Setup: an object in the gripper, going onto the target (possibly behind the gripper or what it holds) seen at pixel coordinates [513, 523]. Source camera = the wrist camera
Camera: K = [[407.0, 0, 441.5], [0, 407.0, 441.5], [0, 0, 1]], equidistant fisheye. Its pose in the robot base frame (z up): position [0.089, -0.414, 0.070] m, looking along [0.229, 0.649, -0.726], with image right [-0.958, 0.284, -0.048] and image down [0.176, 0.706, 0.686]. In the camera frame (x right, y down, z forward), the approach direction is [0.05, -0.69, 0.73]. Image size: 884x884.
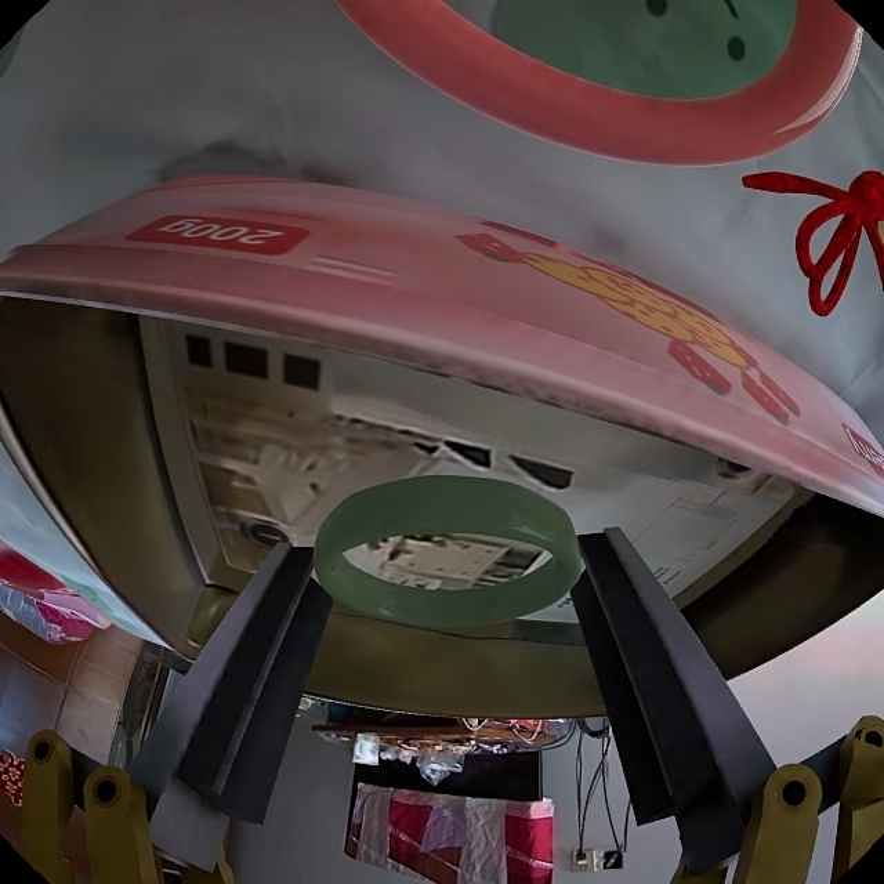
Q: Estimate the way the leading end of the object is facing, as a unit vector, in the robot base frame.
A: [0.01, -0.08, -1.00]

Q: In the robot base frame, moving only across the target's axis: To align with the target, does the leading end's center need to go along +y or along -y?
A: +y

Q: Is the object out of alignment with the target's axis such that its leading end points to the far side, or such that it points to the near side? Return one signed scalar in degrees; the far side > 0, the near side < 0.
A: -5

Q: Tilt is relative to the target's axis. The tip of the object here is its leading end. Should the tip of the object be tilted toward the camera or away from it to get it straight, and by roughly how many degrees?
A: Away from the camera, 5°

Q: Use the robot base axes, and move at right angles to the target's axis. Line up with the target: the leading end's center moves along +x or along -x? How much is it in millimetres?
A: 17.8 mm -x

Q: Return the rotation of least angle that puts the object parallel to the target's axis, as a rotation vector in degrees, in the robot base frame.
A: [5, 1, 0]

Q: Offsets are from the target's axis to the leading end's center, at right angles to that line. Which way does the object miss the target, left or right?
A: left

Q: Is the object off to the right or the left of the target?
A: It's off to the left.

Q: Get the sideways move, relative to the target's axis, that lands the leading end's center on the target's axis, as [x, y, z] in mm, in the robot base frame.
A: [-17.8, 4.4, 0.0]

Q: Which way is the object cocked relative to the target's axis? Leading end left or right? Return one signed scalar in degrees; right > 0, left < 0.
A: -2

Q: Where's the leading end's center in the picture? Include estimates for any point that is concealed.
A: x=447, y=548

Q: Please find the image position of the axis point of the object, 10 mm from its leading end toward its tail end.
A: x=447, y=582

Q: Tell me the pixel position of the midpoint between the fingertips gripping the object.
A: x=448, y=557

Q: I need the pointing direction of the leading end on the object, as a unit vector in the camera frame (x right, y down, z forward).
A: [0.01, -0.74, 0.67]

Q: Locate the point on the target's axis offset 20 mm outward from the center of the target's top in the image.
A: x=517, y=586

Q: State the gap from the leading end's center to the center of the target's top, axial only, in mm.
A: 8.4

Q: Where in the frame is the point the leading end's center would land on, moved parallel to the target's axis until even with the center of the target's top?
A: x=448, y=523
